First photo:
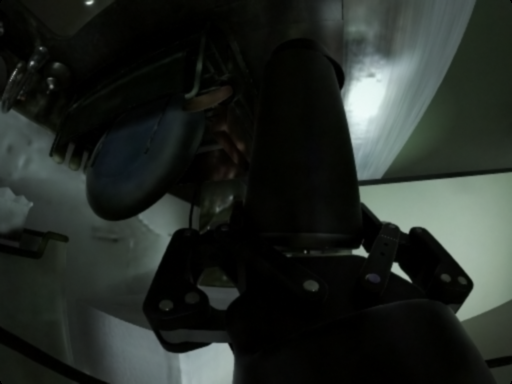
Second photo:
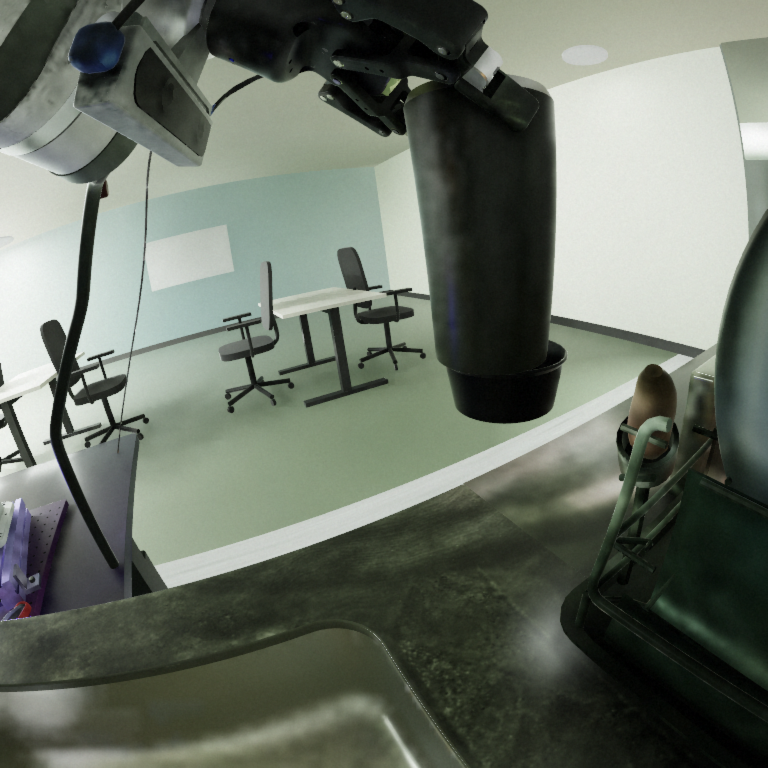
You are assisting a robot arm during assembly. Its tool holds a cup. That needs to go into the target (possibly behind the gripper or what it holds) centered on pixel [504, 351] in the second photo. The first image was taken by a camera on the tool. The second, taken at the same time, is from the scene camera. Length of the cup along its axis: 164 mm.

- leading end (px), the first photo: (298, 76)
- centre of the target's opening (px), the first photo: (304, 83)
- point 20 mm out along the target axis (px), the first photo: (306, 97)
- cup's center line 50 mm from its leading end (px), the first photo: (301, 115)
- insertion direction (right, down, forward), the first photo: [-0.01, -0.95, 0.30]
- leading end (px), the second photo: (491, 353)
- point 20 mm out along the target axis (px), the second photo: (502, 322)
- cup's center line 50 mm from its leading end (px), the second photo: (489, 274)
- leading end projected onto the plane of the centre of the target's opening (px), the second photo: (491, 358)
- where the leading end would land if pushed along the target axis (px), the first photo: (298, 74)
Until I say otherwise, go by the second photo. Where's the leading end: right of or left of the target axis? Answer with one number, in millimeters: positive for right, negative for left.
-8.4
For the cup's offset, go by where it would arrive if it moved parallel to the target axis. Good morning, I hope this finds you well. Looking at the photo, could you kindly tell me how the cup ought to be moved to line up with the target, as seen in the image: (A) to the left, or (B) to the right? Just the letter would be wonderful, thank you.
B
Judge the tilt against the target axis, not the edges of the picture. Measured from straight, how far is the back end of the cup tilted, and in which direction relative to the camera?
3°, toward the camera
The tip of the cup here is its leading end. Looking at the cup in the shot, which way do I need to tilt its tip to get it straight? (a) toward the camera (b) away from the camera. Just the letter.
a
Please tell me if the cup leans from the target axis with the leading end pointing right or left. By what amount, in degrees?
left, 2°
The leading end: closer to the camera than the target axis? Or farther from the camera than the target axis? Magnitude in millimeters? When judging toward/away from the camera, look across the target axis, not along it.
closer, 13.1 mm
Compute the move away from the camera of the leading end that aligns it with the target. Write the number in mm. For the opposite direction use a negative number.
13.1
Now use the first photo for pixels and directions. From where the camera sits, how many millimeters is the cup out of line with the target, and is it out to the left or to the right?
4.1 mm, to the left
